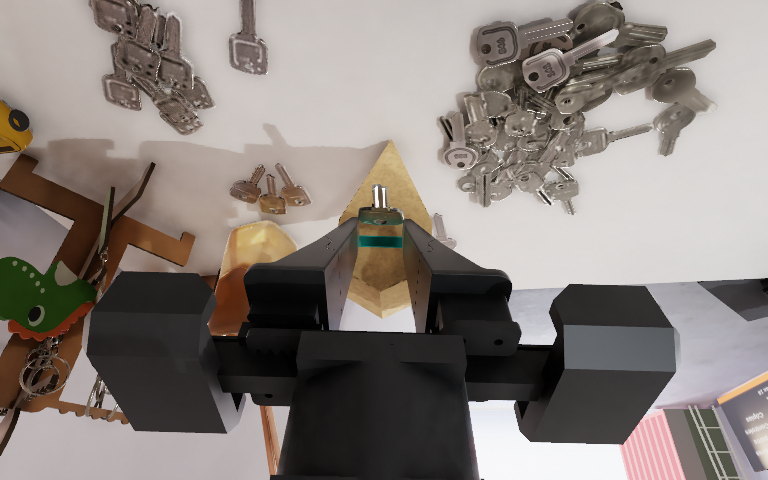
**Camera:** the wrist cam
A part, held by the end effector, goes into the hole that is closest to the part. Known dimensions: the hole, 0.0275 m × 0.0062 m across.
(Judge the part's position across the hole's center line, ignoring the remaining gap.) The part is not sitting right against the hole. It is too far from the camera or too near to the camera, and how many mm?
Too far from the camera, by 2.1 mm.

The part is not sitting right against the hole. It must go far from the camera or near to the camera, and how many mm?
Near to the camera, by 2.1 mm.

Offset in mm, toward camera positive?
-2.1 mm

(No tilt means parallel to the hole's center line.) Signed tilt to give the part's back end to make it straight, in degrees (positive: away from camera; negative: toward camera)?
+16.5°
